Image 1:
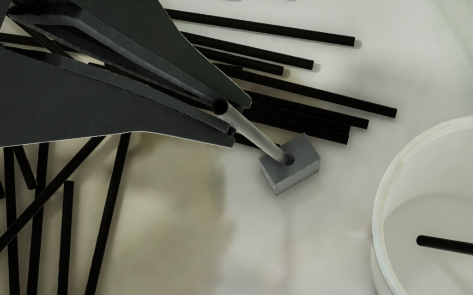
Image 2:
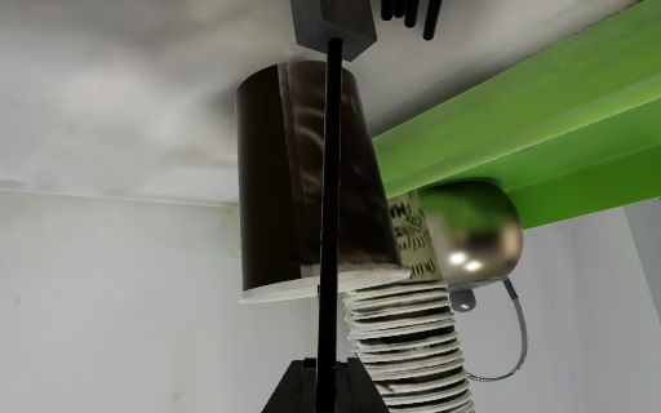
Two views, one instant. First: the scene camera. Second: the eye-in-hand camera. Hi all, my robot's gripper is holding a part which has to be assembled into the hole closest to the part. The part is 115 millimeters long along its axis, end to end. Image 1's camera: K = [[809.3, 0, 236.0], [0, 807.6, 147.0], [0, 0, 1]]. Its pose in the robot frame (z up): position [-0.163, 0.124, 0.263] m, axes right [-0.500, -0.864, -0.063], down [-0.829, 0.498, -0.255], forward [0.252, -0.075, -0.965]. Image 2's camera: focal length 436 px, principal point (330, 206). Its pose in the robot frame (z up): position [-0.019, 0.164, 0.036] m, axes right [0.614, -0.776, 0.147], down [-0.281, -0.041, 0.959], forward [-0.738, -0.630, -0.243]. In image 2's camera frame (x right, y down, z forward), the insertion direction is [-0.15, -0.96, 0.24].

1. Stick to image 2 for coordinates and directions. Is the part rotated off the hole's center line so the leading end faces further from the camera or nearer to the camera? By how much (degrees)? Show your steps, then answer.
If it were straight, the part would be seen about 56° from end-on
It's seen about 52° from end-on
Its rear end leans 56 - 52 = 4° nearer to the camera, so its leading end points further from the camera
=> Further, 4°
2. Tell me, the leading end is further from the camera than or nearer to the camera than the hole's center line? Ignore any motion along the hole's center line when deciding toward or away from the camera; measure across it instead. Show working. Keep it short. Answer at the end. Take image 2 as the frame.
Image 2: leading end at (334, 43), hole at (335, 42)
Image 1: leading end at (280, 156), hole at (288, 159)
Let g be the gap along the axis, d the offset away from image 2's camera, and s the offset to the right in image 2
s ≈ -0.2 mm
In image 2 it looks 0.3 mm out along the axis: 0.83 g + 0.56 d = 0.3
In image 1 it looks -2.9 mm across the axis (right is positive): 0.97 d + 0.25 s = -2.9
Solving: g = 2.3 mm, d = -2.9 mm
=> Nearer
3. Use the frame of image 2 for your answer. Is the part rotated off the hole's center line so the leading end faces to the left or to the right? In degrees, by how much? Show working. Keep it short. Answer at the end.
Leading end at (334, 43)
50 mm back along its center line: (330, 213)
If it were straight, that would be at (364, 215)
The difference has a component of 32.5 px to the left
At about 4.0 px/mm, that's 32.5 / 4.0 = 8.1 mm
Its rear end leans asin(8.1 / 50) = 9° that way, so its leading end points to the right
=> Right, 9°
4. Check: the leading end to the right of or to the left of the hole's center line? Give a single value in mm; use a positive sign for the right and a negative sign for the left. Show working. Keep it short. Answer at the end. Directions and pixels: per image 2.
Leading end at (334, 43), hole at (335, 42)
Gap along the axis ≈ 2.3 mm
Pushed straight in, it lands at (333, 36)
Its miss has a component of 0.8 px to the left
Scale that way ≈ 3.51 px/mm
Offset = 0.8 / 3.51 = 0.2 mm
=> -0.2
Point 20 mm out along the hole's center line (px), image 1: (288, 146)
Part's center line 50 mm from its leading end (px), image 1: (260, 140)
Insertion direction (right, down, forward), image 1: [0.06, 0.26, 0.96]
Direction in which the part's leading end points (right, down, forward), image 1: [0.18, 0.12, 0.98]
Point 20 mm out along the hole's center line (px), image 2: (346, 105)
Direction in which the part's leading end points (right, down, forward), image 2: [0.02, -0.95, 0.31]
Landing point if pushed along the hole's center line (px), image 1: (281, 158)
